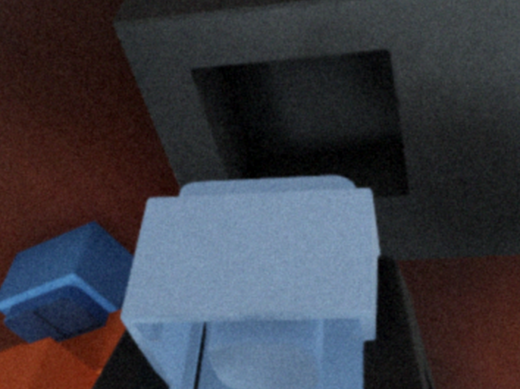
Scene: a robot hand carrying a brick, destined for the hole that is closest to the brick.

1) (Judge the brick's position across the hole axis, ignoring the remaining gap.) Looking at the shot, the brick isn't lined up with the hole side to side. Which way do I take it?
Right

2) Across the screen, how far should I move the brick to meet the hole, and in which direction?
2.1 mm to the right

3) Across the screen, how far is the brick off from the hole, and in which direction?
2.1 mm to the left

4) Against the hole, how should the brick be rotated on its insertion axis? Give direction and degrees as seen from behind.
Anticlockwise 3°

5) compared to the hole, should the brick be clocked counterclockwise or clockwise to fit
counterclockwise

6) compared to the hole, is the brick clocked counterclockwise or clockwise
clockwise

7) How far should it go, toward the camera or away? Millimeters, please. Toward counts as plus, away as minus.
-0.8 mm

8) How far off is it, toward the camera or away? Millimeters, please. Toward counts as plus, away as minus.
+0.8 mm

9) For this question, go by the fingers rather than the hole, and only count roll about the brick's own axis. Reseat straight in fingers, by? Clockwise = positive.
-7°

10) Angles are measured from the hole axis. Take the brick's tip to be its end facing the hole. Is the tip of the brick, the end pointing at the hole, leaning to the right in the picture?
No

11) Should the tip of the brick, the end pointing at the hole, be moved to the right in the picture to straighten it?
Yes

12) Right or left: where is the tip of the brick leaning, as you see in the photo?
left

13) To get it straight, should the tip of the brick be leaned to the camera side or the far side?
Lean it 7° to the far side.

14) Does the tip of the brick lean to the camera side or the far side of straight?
It leans to the camera side, by 7°.

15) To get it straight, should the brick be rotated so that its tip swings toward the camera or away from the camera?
Away from the camera
